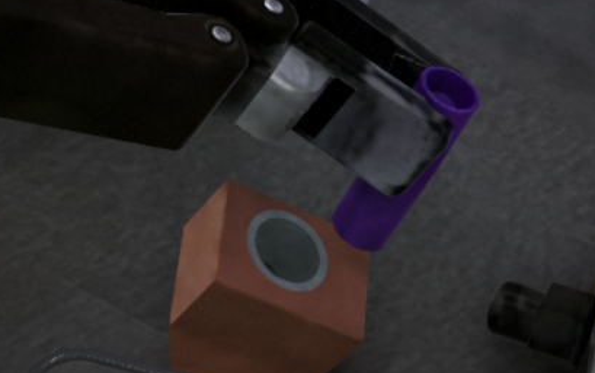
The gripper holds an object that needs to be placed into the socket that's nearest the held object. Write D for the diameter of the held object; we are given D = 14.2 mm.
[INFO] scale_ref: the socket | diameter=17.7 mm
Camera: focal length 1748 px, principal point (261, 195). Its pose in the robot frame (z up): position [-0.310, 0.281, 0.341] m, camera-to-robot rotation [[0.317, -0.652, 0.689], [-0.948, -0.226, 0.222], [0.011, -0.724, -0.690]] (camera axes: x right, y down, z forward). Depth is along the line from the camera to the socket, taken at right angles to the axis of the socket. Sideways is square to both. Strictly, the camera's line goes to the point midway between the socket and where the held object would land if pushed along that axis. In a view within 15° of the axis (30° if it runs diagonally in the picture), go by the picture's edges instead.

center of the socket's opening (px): (287, 250)
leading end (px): (359, 228)
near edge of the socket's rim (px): (267, 268)
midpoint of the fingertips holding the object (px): (430, 136)
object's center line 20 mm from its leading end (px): (398, 168)
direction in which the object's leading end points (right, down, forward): [-0.39, 0.66, 0.64]
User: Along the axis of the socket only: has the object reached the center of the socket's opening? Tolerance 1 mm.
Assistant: no
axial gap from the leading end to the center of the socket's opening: 24 mm
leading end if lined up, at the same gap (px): (341, 197)
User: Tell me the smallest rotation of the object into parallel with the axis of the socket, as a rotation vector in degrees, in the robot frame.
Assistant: [9, -6, -3]
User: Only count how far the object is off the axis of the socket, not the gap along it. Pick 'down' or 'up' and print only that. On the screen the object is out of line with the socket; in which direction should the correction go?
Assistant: up
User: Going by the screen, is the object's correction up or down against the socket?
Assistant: The correction is up on the screen.
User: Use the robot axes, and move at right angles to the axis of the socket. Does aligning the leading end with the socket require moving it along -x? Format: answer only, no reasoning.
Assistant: no
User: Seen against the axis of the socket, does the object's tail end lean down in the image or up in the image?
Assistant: up
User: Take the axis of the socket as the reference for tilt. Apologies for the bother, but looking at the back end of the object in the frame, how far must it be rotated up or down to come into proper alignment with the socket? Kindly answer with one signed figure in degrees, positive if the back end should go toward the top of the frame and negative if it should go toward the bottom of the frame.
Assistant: -10°
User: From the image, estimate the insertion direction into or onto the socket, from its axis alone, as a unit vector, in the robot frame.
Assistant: [0.00, 0.50, -0.86]
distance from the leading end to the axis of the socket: 8 mm
